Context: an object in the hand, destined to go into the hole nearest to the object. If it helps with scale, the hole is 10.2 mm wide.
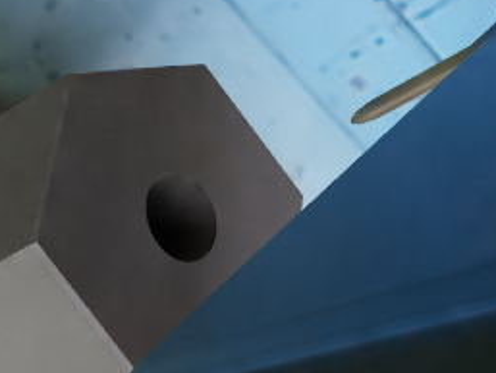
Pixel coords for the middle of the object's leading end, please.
(352, 121)

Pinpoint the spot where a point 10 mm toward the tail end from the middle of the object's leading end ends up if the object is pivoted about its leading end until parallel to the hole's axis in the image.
(423, 82)

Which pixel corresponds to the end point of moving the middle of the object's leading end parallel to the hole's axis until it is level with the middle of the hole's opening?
(152, 229)

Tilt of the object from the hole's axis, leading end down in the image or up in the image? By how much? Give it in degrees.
0°

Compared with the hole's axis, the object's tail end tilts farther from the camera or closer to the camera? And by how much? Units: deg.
5° farther

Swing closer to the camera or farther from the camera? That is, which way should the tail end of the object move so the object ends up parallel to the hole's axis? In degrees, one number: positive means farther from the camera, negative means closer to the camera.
-5

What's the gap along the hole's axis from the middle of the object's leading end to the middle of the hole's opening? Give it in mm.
30.8 mm

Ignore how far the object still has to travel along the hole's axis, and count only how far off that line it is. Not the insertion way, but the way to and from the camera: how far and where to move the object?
4.8 mm farther from the camera

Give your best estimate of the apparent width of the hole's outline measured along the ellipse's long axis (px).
93

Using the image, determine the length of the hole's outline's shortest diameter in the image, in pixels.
67

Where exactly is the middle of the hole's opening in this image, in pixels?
(182, 216)

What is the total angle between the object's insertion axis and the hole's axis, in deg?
5
